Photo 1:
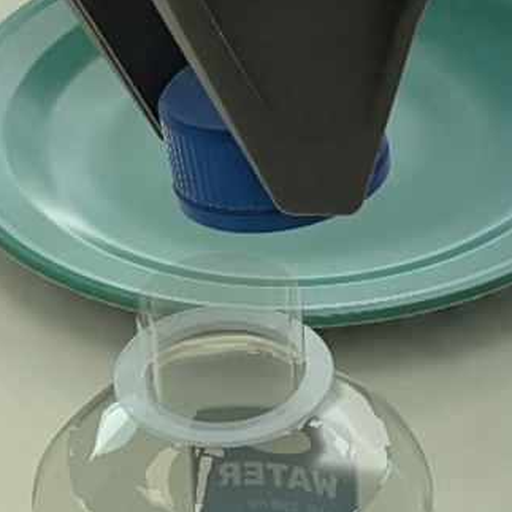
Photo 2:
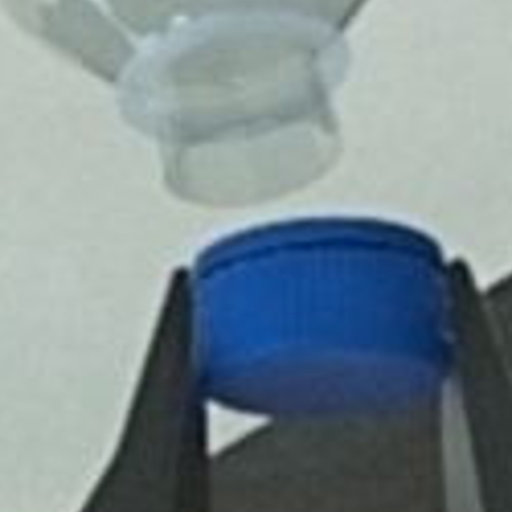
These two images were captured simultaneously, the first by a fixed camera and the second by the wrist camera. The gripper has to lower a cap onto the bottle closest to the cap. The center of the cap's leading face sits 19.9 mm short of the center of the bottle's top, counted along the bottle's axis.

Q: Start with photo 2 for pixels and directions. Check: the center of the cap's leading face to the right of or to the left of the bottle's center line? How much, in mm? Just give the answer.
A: 4.6 mm right
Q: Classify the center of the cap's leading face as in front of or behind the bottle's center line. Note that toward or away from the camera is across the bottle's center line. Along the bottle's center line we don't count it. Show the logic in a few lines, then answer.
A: Photo 2: leading end at (317, 264), bottle at (254, 162)
Photo 1: leading end at (283, 178), bottle at (219, 302)
Let g be the gap along the axis, d the offset away from photo 2's camera, and s the offset to the right in photo 2
s ≈ 4.6 mm
In photo 2 it looks 13.4 mm out along the axis: 0.88 g + 0.47 d - 0.01 s = 13.4
In photo 1 it looks 9.9 mm across the axis (right is positive): -0.84 d + 0.54 s = 9.9
Solving: g = 20.0 mm, d = -8.8 mm
Answer: in front
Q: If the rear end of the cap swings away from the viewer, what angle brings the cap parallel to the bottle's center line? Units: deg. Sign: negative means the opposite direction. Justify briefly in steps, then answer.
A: If it were straight, the cap would be seen about 66° from end-on
It's seen about 69° from end-on
Its rear end leans 69 - 66 = 3° away from the viewer, so its leading end points toward the viewer
Answer: -3
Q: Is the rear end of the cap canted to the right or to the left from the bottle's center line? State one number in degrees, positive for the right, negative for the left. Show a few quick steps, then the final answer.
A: Leading end at (317, 264)
10 mm back along its center line: (322, 345)
If it were straight, that would be at (336, 341)
The difference has a component of 14.4 px to the left
At about 8.65 px/mm, that's 14.4 / 8.65 = 1.7 mm
Its rear end leans asin(1.7 / 10) = 10° that way, so its leading end points to the right
Answer: -10
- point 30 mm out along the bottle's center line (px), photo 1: (207, 126)
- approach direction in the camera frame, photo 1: [0.08, 0.80, 0.60]
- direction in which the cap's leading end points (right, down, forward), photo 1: [0.21, 0.85, 0.49]
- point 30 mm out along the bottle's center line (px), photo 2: (305, 376)
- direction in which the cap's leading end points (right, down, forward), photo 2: [-0.05, -0.94, 0.33]
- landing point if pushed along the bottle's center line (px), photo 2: (281, 121)
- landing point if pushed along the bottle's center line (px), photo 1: (288, 294)
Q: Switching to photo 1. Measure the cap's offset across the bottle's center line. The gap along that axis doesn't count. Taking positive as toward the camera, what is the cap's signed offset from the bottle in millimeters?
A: -1.0 mm
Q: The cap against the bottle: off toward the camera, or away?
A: away
